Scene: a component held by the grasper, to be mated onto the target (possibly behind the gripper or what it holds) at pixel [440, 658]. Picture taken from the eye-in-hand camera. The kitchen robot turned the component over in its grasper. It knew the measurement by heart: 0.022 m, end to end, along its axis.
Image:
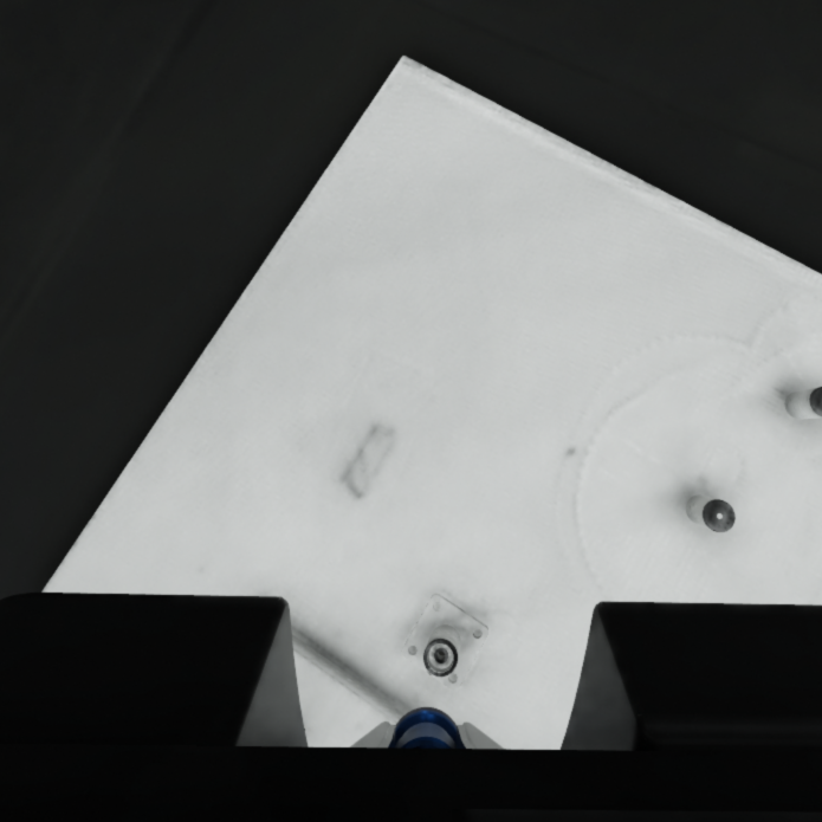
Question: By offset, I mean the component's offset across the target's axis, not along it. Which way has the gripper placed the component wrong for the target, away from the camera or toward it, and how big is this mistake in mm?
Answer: Away from the camera, 7 mm.

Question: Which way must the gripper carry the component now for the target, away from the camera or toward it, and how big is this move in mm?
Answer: Toward the camera, 7 mm.

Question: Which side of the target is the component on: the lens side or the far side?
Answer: the far side
